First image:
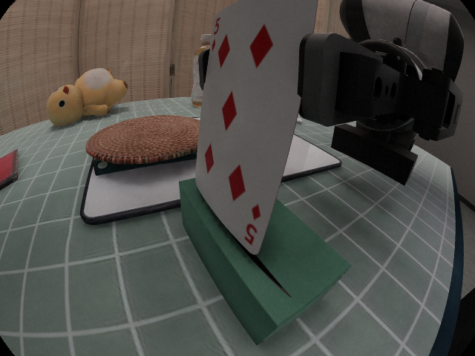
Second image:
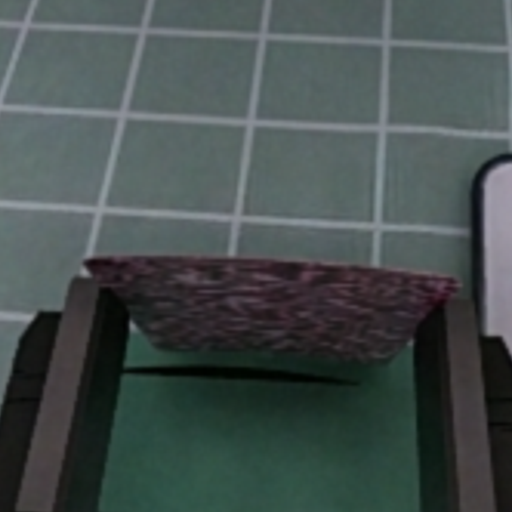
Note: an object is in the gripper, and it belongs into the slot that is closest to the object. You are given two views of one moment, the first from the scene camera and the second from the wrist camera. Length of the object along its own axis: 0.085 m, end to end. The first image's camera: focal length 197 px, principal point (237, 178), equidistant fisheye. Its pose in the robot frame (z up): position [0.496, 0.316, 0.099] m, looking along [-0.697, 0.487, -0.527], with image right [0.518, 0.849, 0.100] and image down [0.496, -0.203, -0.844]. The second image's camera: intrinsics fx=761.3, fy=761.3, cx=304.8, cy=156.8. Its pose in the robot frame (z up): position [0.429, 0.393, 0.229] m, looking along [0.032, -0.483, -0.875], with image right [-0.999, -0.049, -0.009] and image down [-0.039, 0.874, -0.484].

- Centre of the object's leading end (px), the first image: (217, 213)
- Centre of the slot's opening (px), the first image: (236, 236)
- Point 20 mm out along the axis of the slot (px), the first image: (242, 199)
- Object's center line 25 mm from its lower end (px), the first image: (224, 158)
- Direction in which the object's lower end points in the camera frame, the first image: [-0.15, 0.89, 0.44]
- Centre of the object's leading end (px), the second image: (273, 355)
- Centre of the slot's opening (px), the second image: (226, 372)
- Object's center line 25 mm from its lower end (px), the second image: (273, 337)
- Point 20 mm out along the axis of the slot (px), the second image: (217, 351)
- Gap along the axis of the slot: 4.8 mm
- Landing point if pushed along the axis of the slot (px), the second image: (273, 360)
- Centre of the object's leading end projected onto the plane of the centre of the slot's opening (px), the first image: (216, 221)

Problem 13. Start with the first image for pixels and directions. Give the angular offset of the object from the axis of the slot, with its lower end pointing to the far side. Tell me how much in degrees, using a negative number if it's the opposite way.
-6

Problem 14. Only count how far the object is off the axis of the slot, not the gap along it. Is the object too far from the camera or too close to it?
Too far from the camera, by 7.9 mm.

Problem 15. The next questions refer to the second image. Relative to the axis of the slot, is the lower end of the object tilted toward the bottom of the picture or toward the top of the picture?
Up
